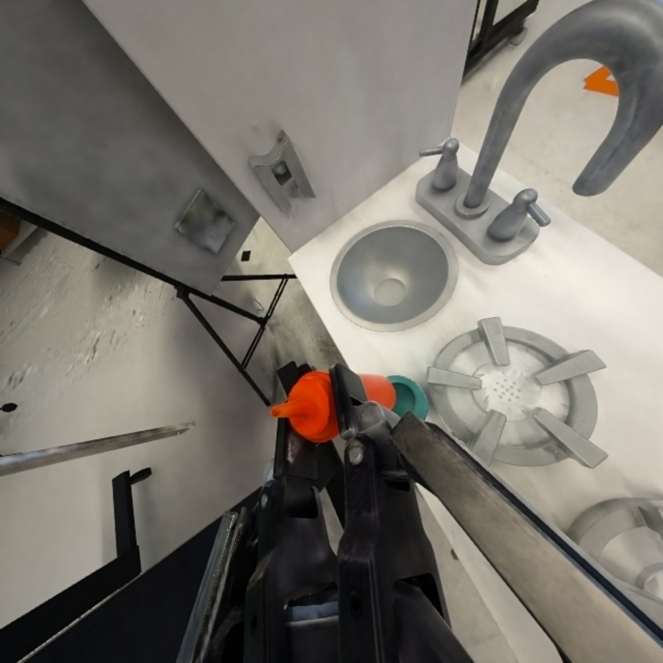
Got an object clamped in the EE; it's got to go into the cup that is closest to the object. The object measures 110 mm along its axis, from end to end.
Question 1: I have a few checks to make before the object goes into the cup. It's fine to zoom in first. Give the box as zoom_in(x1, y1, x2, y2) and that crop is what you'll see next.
zoom_in(270, 280, 470, 480)
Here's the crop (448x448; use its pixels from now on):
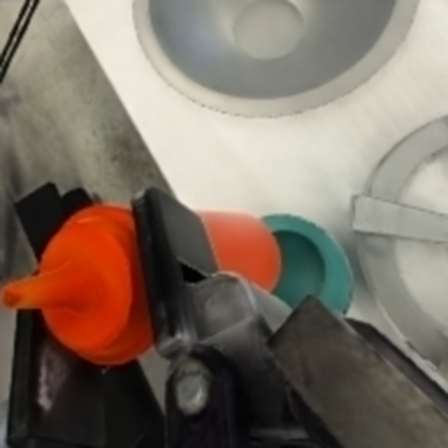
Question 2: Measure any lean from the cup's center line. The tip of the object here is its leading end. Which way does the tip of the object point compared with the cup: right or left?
Right
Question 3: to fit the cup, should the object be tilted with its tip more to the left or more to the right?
left
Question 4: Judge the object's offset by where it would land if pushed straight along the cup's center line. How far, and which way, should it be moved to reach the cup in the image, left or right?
17.0 mm right
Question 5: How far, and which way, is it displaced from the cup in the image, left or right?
17.0 mm left
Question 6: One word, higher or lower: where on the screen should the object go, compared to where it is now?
lower
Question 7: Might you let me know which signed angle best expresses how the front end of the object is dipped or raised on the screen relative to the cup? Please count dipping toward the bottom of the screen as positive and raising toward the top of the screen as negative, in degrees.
-2°
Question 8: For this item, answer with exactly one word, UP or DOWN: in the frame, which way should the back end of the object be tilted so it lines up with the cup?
UP
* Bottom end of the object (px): [236, 256]
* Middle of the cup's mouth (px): [285, 277]
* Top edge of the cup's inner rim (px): [280, 216]
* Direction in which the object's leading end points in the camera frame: [0.55, 0.18, 0.81]
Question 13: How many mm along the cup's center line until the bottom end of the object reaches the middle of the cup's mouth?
Hard to tell from nearly end-on: probably 4 to 24 mm. A look from the side would help.
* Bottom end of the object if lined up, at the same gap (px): [284, 279]
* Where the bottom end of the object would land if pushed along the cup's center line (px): [238, 256]
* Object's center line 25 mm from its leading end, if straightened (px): [228, 260]
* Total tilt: 15 deg
